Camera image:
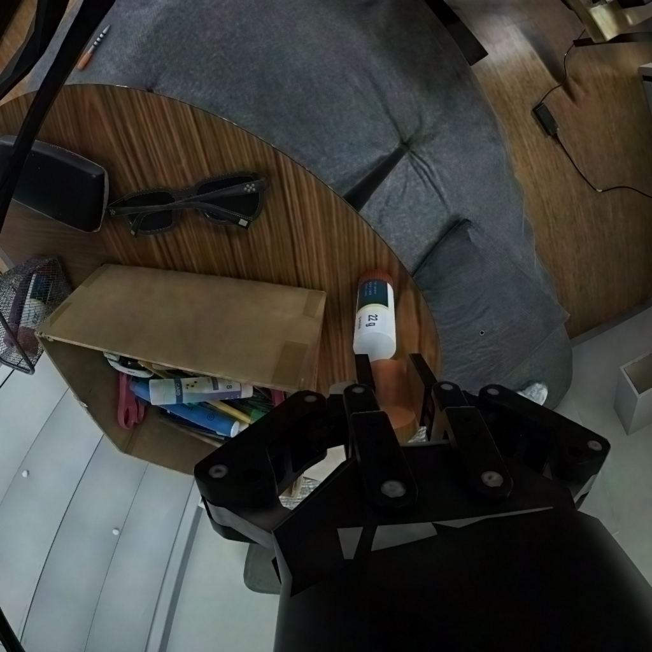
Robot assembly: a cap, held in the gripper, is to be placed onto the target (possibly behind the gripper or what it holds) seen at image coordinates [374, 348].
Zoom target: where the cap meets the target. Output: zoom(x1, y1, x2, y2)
zoom(310, 330, 440, 460)
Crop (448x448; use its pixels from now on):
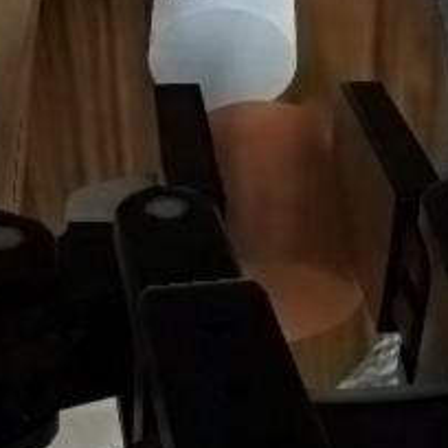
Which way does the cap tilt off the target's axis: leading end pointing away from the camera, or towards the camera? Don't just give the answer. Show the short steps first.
If it were straight, the cap would be seen about 49° from end-on
It's seen about 52° from end-on
Its tail end leans 52 - 49 = 3° away from the camera, so its leading end points towards the camera
=> Towards
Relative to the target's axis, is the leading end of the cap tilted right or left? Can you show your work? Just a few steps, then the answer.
Leading end at (250, 154)
20 mm back along its center line: (263, 255)
If it were straight, that would be at (249, 251)
The difference has a component of 14.4 px right
At about 6.48 px/mm, that's 14.4 / 6.48 = 2.2 mm
Its tail end leans asin(2.2 / 20) = 6° that way, so its leading end points left
=> Left
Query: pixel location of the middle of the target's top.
(222, 63)
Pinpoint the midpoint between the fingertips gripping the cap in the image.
(263, 140)
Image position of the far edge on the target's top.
(221, 114)
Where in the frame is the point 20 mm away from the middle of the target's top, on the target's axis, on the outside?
(219, 146)
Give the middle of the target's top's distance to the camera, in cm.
20.6 cm
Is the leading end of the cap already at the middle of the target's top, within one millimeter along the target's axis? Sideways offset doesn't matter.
No
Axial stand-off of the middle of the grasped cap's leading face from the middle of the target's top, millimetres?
22.6 mm
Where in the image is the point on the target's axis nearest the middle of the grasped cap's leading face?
(219, 157)
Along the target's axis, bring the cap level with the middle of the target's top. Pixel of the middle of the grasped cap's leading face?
(251, 59)
